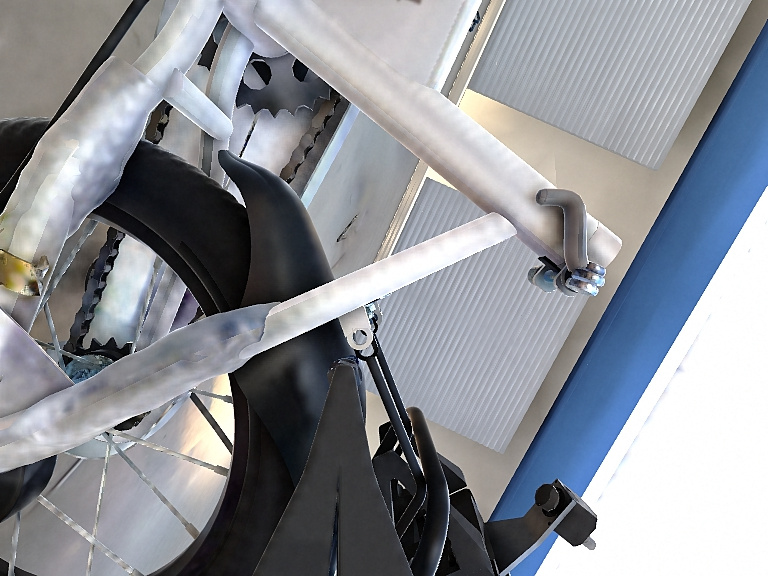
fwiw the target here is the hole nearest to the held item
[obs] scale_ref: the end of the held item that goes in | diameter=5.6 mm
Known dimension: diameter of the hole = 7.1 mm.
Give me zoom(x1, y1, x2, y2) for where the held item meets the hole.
zoom(310, 290, 410, 390)
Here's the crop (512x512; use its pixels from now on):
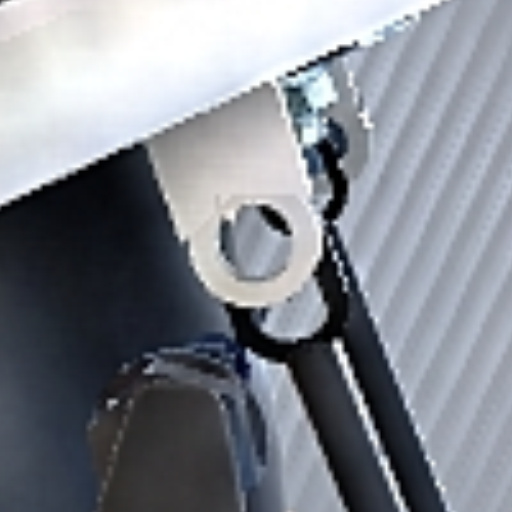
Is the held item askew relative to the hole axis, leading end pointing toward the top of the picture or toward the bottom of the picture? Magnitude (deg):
Can't tell exactly from this view: somewhere between 18° up and 13° down. I'd look again from closer, or from another side.
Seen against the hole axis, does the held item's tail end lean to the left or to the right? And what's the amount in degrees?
Unclear from this view: probably between 19° left and 12° right. A closer look or another angle would help.
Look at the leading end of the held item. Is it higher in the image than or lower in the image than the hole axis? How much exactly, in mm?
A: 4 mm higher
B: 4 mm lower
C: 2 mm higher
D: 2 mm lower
B
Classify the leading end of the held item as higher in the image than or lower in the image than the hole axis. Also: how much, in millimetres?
lower, 4 mm
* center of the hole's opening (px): [253, 243]
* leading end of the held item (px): [213, 370]
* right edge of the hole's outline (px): [293, 243]
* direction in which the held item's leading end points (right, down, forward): [0.04, -0.05, 1.00]
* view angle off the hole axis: 13°
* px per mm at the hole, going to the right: 10.9
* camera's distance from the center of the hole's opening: 16.6 cm
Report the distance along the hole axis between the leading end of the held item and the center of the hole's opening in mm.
Can't tell exactly when looking along the axis: roughly 21 to 38 mm. A side view would help.
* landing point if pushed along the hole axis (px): [252, 287]
